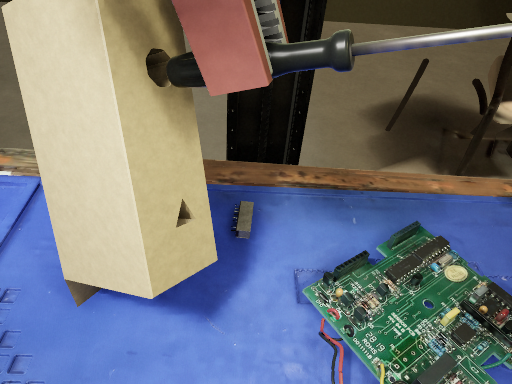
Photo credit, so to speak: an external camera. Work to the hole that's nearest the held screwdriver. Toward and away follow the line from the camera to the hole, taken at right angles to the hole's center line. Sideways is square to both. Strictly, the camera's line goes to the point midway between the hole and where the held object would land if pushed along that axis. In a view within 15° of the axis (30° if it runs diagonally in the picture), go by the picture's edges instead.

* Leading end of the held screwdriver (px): [172, 72]
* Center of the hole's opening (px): [160, 68]
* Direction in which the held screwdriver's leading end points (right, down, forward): [-0.92, -0.02, 0.40]
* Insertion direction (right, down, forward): [-0.83, 0.00, 0.56]
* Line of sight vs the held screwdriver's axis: 55 deg
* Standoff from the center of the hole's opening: 3.6 mm
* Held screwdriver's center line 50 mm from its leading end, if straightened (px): [308, 38]
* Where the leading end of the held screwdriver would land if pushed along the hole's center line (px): [164, 74]
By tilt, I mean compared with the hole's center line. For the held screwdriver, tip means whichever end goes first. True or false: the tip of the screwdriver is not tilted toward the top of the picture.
False
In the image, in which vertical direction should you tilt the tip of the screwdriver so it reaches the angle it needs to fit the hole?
Down
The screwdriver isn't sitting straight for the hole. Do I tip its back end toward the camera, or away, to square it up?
Toward
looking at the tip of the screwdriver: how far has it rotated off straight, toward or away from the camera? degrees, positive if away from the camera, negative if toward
-9°
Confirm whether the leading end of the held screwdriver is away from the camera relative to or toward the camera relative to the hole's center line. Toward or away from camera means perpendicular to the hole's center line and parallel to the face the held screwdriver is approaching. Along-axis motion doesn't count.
Away
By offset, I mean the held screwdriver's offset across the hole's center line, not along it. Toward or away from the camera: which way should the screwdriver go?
Toward the camera
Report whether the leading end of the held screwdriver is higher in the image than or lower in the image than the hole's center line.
Lower
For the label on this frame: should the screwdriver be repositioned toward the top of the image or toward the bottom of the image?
Top
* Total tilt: 10 deg
